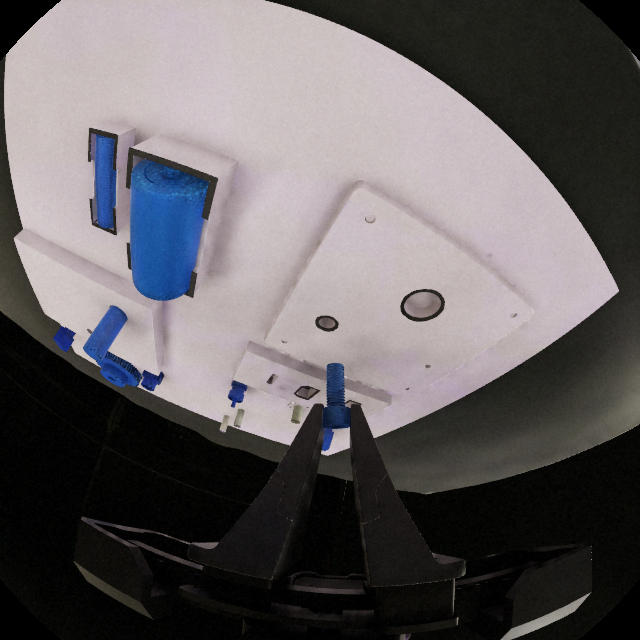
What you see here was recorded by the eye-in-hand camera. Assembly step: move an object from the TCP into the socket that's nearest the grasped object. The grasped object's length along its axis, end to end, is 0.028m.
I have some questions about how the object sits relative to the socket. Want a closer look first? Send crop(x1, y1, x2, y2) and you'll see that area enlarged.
crop(260, 310, 420, 470)
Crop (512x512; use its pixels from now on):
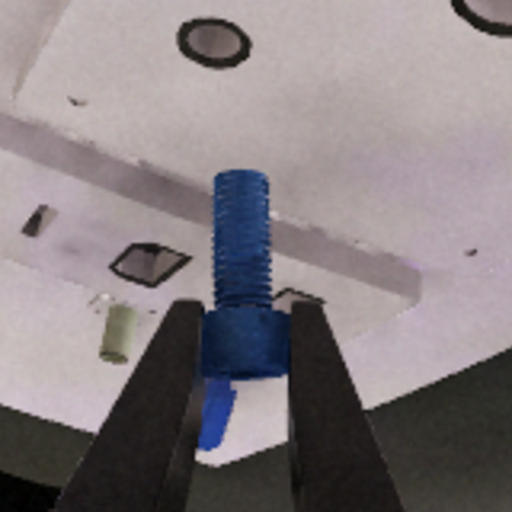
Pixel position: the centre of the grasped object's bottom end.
[241, 179]
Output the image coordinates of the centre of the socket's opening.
[214, 43]
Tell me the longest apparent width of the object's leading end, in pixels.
57 px
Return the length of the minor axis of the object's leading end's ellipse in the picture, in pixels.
21 px
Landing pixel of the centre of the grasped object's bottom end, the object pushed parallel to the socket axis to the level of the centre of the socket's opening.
[259, 47]
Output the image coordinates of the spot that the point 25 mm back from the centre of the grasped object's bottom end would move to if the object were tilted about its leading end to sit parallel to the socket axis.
[218, 339]
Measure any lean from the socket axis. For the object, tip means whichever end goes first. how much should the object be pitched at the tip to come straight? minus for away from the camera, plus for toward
-10°
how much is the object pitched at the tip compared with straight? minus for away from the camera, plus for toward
+10°
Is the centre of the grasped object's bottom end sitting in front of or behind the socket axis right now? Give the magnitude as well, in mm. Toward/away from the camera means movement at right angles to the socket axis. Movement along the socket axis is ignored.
In front, 0.9 mm
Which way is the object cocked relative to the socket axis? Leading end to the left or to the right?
Left
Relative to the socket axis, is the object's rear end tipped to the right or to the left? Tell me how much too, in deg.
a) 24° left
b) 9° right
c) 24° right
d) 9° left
b
